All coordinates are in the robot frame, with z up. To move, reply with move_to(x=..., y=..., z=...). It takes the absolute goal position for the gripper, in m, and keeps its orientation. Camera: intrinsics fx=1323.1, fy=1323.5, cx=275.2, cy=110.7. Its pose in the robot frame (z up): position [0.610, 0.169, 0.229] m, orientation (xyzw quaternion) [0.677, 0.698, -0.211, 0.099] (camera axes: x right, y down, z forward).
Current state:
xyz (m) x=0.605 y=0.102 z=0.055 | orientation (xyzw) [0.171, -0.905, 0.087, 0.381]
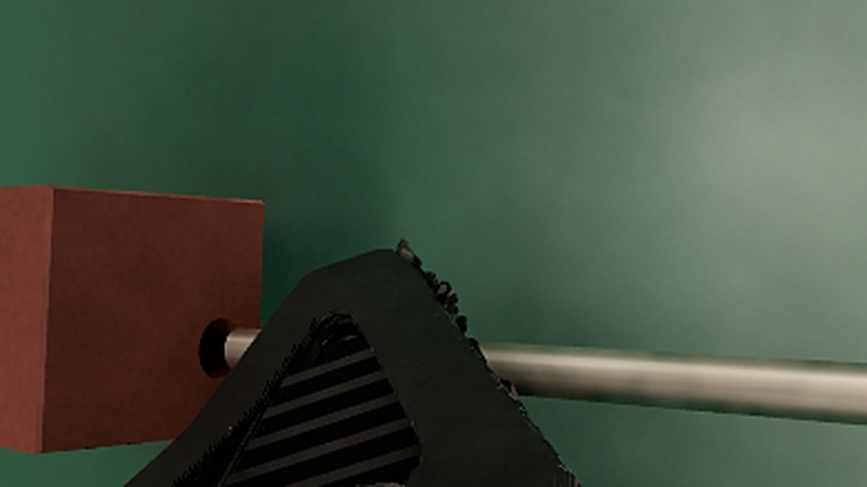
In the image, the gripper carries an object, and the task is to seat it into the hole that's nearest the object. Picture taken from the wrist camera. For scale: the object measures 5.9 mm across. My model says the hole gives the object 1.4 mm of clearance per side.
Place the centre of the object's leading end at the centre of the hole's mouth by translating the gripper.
move_to(x=0.605, y=0.098, z=0.052)
